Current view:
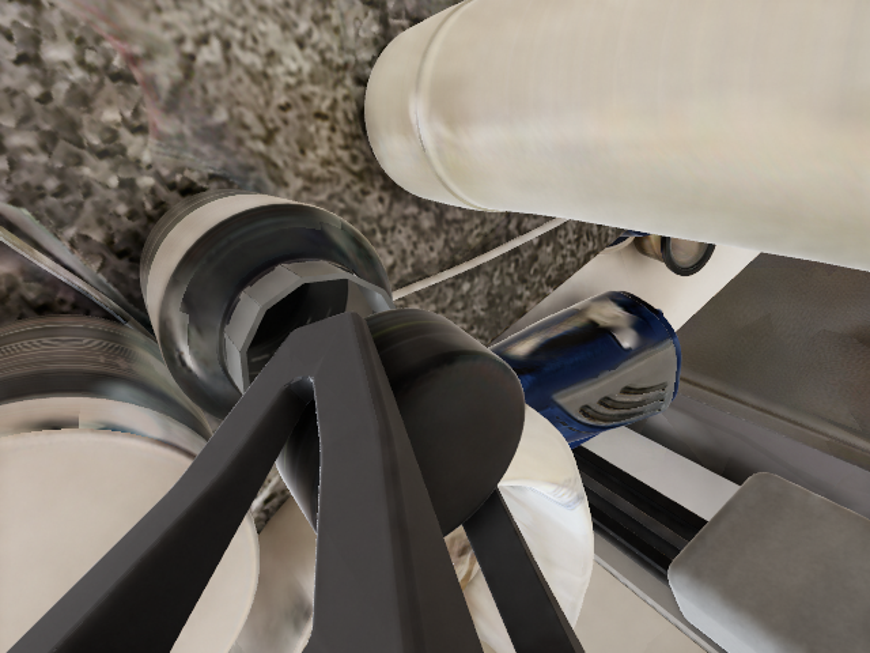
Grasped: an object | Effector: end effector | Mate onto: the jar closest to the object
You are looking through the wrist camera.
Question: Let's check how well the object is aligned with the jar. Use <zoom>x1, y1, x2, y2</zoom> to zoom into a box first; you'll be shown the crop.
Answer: <zoom>120, 210, 500, 590</zoom>
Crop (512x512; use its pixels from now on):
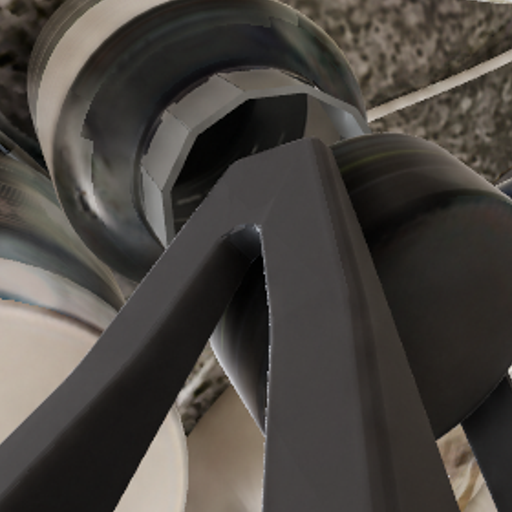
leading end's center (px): (348, 266)
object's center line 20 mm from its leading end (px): (418, 344)
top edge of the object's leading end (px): (361, 130)
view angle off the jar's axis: 27°
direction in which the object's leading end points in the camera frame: [-0.55, -0.44, 0.71]
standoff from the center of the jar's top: 20 mm
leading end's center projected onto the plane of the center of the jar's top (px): (301, 224)
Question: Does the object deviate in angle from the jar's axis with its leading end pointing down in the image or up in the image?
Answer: up
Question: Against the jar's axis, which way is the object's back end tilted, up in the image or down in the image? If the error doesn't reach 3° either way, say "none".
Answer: down
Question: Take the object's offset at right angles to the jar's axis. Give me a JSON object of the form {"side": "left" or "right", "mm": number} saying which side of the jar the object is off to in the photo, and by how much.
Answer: {"side": "right", "mm": 3}
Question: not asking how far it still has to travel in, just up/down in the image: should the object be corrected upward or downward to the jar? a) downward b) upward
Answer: b
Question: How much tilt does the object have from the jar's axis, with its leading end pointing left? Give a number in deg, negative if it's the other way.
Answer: +4
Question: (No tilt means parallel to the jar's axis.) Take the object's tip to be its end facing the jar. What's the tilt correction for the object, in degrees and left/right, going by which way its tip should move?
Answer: 4° right
